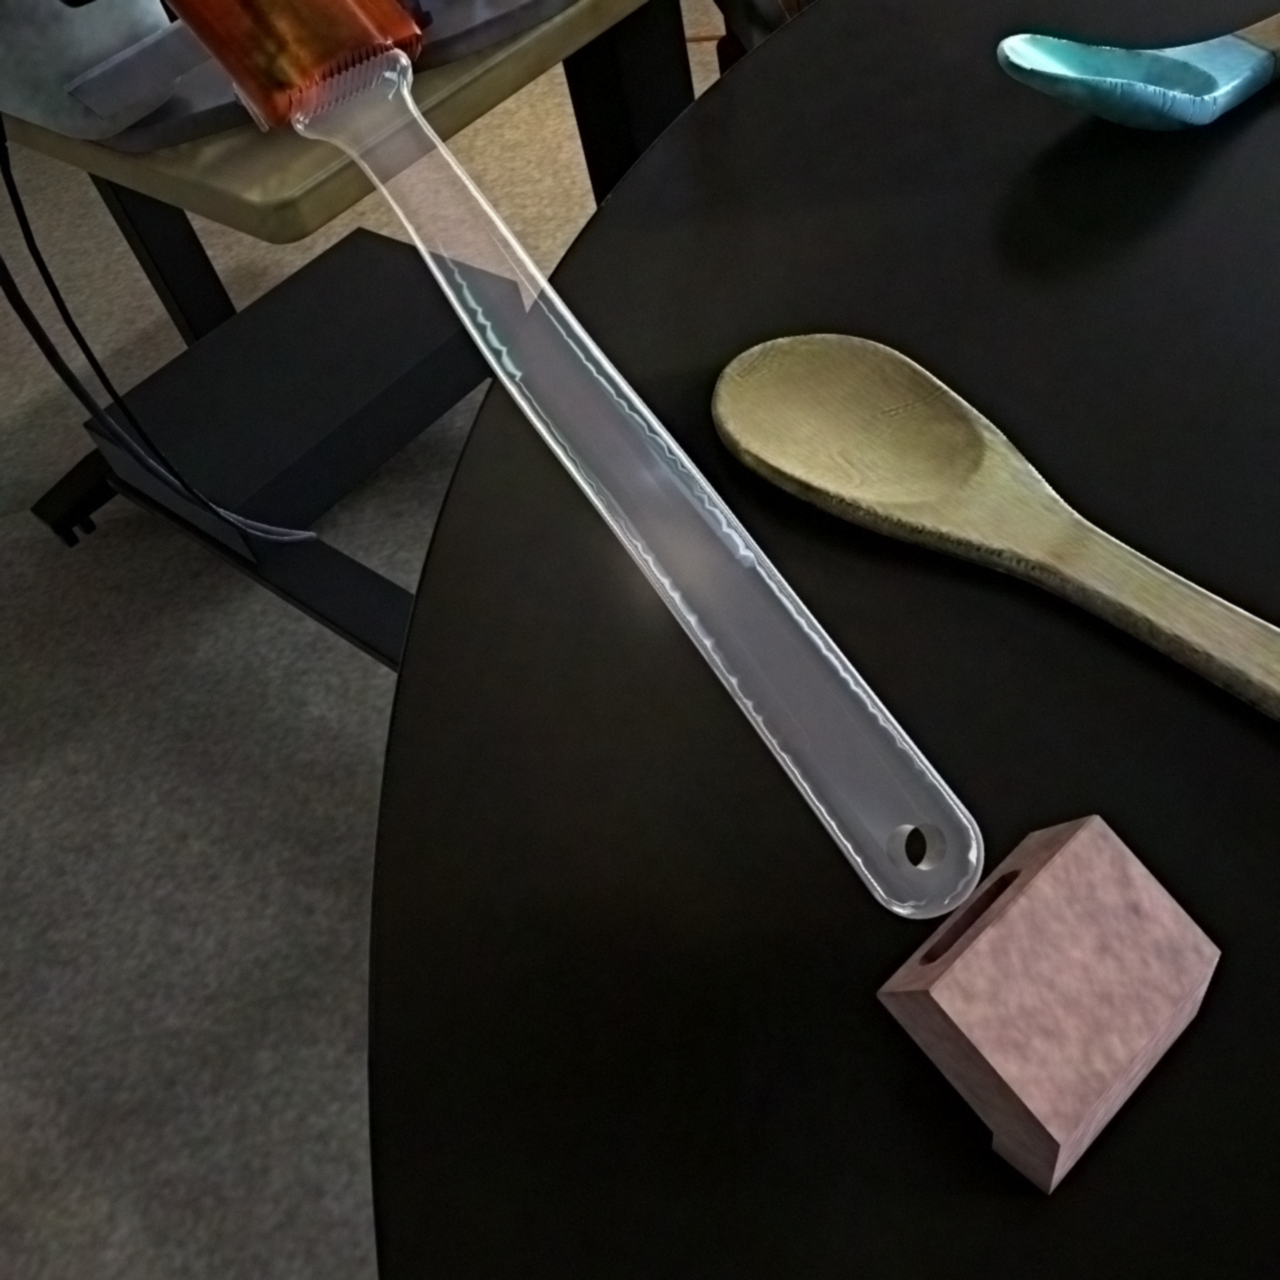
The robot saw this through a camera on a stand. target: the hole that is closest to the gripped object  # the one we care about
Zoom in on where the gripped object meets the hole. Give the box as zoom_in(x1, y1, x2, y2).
zoom_in(540, 480, 1140, 1080)
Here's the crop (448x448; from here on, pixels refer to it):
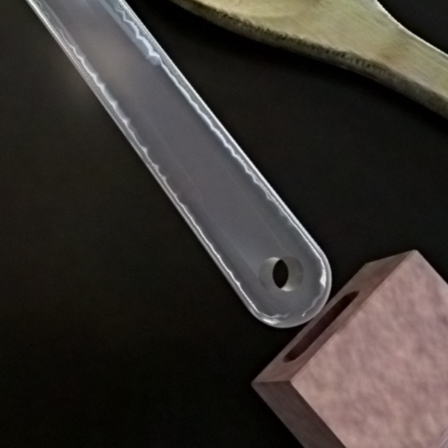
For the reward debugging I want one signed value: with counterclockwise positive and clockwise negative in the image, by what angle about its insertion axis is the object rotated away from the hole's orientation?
-3°
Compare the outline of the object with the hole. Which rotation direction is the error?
Clockwise
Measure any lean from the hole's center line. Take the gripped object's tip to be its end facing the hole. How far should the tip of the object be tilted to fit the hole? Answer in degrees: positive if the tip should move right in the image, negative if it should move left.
+3°
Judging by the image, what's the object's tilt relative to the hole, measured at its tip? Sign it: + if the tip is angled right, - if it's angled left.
-3°
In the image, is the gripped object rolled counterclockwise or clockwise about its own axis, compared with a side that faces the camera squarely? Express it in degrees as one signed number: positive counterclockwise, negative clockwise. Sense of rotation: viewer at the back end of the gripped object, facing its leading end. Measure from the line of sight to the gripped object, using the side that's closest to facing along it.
+21
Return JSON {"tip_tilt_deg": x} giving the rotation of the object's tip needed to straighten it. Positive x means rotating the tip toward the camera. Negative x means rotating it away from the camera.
{"tip_tilt_deg": 8}
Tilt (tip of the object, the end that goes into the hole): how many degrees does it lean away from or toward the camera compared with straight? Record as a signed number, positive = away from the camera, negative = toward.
8°
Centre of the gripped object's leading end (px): [312, 315]
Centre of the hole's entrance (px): [320, 326]
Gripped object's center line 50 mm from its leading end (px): [178, 141]
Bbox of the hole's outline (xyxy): [282, 290, 359, 362]
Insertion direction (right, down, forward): [0.65, 0.75, -0.10]
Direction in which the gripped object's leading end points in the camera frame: [0.61, 0.79, 0.04]
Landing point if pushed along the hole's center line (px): [321, 325]
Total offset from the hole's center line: 0.2 mm
